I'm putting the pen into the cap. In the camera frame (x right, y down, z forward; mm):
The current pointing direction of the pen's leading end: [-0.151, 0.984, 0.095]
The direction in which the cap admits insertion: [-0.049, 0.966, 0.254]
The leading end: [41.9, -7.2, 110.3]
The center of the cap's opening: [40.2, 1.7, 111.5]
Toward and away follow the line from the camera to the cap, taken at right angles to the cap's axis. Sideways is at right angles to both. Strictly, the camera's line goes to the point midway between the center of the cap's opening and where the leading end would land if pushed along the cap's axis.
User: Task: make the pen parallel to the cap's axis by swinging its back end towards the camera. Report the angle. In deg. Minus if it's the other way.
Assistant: +10.6
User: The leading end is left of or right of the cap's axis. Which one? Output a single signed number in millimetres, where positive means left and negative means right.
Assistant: -0.7
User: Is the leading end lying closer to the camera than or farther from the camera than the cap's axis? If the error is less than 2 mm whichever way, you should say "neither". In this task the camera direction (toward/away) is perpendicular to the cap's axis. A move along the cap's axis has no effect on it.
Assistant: neither
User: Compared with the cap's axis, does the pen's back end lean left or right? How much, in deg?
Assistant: right, 2.2 degrees
